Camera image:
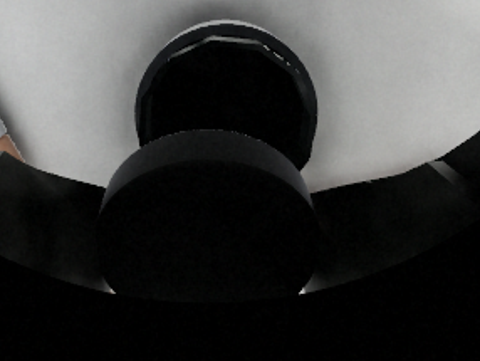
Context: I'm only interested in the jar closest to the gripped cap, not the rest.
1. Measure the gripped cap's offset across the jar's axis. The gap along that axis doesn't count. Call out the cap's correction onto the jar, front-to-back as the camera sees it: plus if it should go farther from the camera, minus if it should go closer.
-19.1 mm
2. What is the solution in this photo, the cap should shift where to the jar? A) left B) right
B
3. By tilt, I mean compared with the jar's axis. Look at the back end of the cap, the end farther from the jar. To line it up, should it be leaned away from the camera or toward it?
Toward it
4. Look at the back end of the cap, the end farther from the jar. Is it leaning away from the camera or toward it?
Away
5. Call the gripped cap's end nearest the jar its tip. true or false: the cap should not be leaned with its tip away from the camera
false
